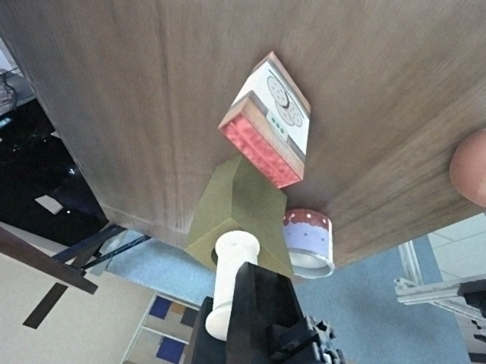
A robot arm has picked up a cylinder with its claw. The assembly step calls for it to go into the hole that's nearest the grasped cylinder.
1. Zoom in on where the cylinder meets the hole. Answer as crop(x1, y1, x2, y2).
crop(190, 180, 290, 280)
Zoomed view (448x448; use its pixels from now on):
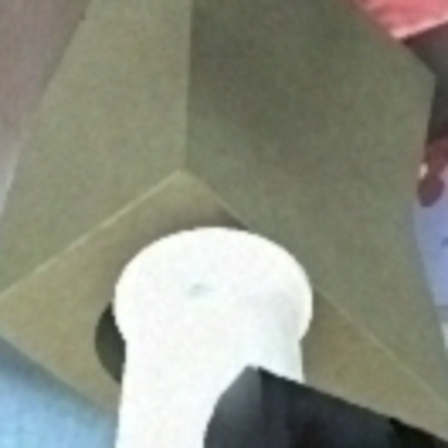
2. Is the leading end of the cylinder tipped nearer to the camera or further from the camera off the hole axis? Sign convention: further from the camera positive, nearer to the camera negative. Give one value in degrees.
-1
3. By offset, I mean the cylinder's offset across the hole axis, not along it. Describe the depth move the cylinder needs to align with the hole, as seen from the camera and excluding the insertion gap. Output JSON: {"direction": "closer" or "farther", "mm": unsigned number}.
{"direction": "farther", "mm": 14.2}
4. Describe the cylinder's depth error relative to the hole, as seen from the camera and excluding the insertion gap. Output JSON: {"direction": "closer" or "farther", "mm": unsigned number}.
{"direction": "closer", "mm": 14.2}
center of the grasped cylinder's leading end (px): [213, 300]
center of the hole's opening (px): [187, 342]
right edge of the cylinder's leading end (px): [311, 301]
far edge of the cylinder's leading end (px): [211, 366]
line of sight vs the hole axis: 49°
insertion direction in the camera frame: [-0.02, -0.48, 0.88]
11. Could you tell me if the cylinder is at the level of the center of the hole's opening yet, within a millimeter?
no
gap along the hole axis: 4.3 mm
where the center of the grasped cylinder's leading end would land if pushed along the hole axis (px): [213, 280]
